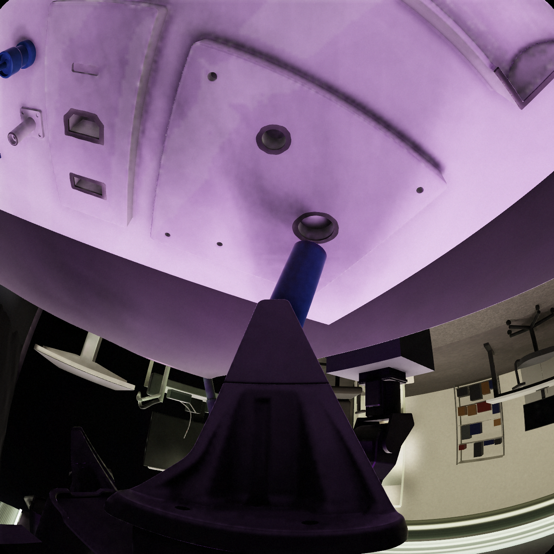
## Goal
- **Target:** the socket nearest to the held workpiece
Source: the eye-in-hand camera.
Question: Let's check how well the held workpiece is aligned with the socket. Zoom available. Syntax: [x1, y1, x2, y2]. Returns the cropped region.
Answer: [220, 160, 360, 300]
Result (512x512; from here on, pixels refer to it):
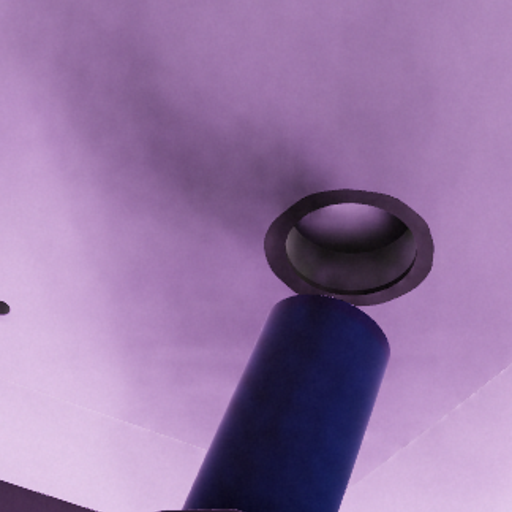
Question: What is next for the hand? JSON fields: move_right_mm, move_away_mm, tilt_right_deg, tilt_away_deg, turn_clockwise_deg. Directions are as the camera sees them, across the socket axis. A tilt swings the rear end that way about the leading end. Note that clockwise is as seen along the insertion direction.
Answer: {"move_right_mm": 2.7, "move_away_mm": -2.5, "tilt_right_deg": 15, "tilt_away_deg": 2, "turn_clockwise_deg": 0}
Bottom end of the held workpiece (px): (328, 337)
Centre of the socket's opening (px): (351, 251)
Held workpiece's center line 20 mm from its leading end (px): (277, 467)
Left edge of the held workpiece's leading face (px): (266, 323)
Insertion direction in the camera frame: [0.10, -0.83, 0.55]
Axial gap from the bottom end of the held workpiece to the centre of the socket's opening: 12.4 mm
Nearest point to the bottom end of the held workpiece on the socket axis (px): (350, 325)
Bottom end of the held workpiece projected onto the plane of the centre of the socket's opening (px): (330, 264)
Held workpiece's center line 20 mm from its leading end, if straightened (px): (322, 477)
